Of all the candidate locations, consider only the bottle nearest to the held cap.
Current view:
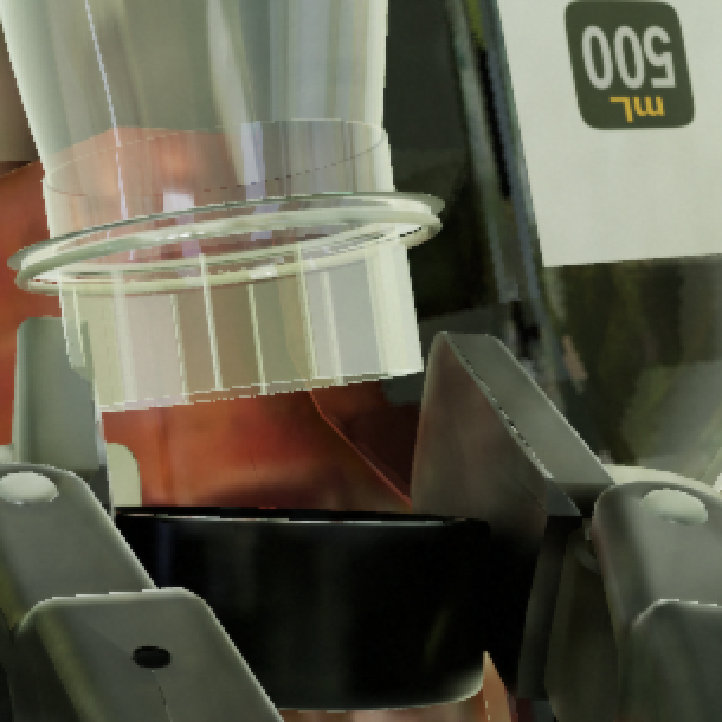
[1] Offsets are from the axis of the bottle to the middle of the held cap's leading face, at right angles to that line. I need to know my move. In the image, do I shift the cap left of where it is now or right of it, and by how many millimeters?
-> Left of it, 1.6 mm
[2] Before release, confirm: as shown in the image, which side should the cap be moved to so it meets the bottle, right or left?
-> Left
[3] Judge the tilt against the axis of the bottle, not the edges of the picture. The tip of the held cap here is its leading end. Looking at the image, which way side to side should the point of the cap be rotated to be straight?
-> Left
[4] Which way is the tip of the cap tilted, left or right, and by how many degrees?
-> Right, 8 degrees
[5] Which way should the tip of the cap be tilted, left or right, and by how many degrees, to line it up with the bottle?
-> Left, 8 degrees
